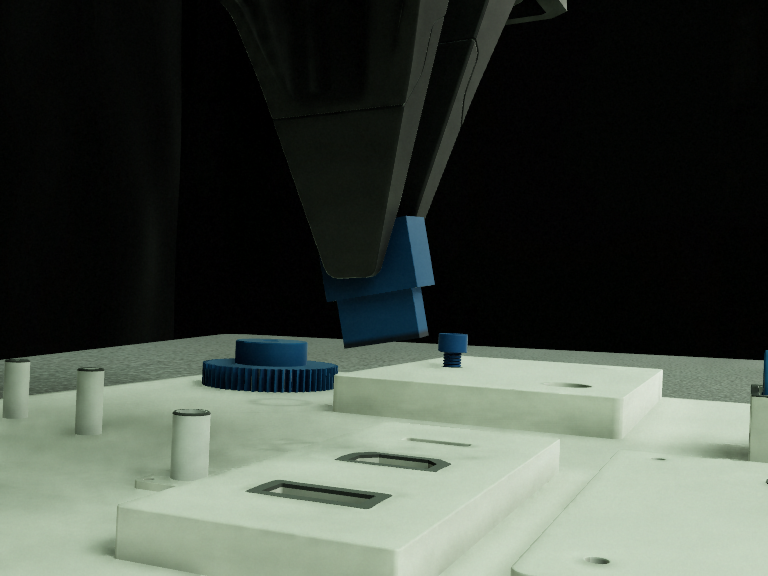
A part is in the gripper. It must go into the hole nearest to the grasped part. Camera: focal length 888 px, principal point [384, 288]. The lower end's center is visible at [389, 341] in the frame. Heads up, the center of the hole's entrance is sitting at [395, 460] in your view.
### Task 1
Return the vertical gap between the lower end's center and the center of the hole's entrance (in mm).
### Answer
25.6
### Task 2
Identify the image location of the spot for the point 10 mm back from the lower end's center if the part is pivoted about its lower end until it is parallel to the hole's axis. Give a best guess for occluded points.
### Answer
[390, 295]
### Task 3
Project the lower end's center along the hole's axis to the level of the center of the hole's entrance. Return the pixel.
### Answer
[384, 459]
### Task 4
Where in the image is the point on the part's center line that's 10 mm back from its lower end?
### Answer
[381, 295]
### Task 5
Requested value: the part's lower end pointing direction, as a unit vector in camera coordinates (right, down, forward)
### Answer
[0.16, 0.99, -0.01]
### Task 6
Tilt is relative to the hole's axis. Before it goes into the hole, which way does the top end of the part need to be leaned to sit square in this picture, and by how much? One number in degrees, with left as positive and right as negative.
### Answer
-11.6°
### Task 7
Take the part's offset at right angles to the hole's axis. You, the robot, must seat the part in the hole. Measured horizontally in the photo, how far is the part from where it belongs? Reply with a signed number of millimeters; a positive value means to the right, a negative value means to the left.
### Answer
-2.4 mm
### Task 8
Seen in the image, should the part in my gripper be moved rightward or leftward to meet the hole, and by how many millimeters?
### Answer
Rightward, 2.4 mm
